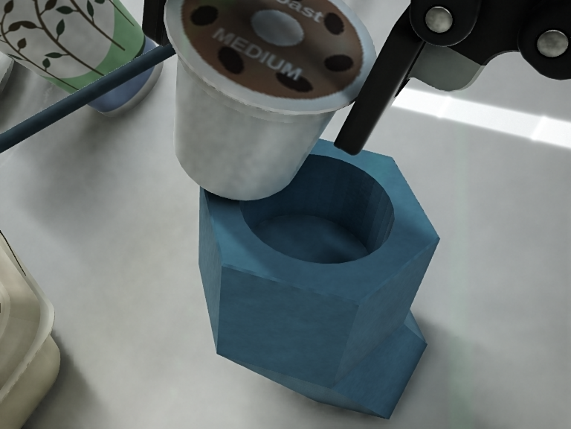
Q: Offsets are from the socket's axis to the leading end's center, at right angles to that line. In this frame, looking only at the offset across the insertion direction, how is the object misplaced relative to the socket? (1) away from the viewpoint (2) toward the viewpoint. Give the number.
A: 1

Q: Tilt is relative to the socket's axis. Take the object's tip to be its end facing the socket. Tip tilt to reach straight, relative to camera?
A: 9° toward the camera.

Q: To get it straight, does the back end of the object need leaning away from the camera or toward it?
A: Away from the camera

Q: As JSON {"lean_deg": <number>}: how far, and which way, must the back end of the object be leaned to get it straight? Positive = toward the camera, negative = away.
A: {"lean_deg": -9}

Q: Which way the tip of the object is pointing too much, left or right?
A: It points too much to the left.

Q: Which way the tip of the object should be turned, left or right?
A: It should be turned to the right.

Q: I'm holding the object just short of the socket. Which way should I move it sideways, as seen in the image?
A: Right.

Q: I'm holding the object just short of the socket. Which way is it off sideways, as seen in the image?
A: Left.
